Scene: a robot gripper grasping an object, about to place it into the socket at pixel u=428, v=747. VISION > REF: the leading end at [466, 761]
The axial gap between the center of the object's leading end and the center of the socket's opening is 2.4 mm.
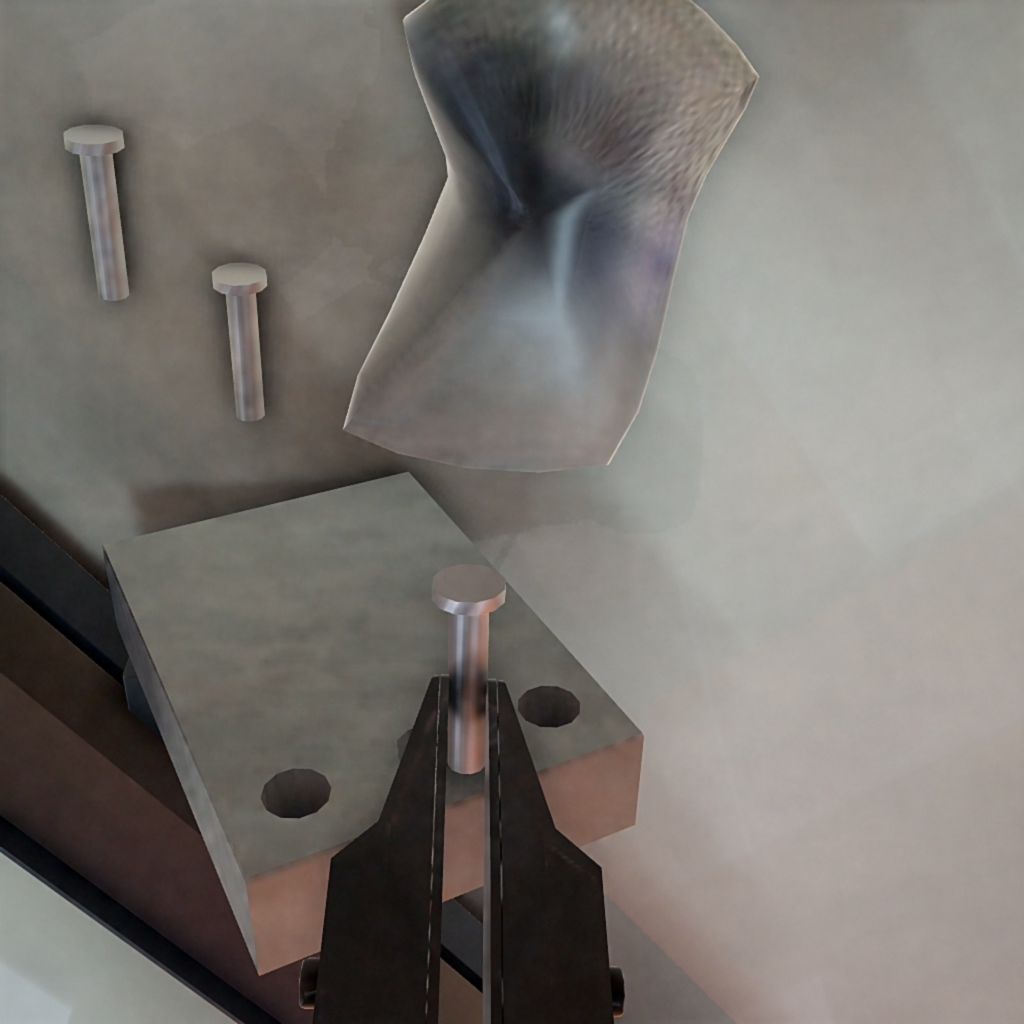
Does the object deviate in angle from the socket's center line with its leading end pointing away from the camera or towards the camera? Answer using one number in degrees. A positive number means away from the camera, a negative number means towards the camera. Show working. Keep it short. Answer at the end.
Leading end at [466, 761]
30 mm back along its center line: [469, 582]
If it were straight, that would be at [466, 591]
The difference has a component of 9.4 px away from the camera
At about 4.43 px/mm, that's 9.4 / 4.43 = 2.1 mm
Its back end leans asin(2.1 / 30) = 4° that way, so its leading end points towards the camera
=> -4
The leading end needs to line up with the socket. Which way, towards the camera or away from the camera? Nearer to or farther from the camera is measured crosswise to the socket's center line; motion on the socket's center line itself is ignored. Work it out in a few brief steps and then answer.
Leading end at [466, 761], socket at [428, 747]
Gap along the axis ≈ 2.4 mm
Pushed straight in, it lands at [466, 774]
Its miss has a component of 27.5 px towards the camera
Scale that way ≈ 4.8 px/mm
Offset = 27.5 / 4.8 = 5.7 mm
=> Away
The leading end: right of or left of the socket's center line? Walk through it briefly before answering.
Leading end at [466, 761], socket at [428, 747]
Gap along the axis ≈ 2.4 mm
Pushed straight in, it lands at [466, 774]
Its miss has a component of 38.1 px right
Scale that way ≈ 6.83 px/mm
Offset = 38.1 / 6.83 = 5.6 mm
=> Right
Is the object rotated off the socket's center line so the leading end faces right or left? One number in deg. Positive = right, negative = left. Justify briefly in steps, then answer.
Leading end at [466, 761]
30 mm back along its center line: [469, 582]
If it were straight, that would be at [466, 591]
The difference has a component of 3.0 px right
At about 7.62 px/mm, that's 3.0 / 7.62 = 0.4 mm
Its back end leans asin(0.4 / 30) = 1° that way, so its leading end points left
=> -1
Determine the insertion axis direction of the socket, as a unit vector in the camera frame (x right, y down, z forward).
[-0.02, 0.85, 0.53]
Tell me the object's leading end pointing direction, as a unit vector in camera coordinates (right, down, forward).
[-0.03, 0.88, 0.47]
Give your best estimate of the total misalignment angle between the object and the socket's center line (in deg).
4
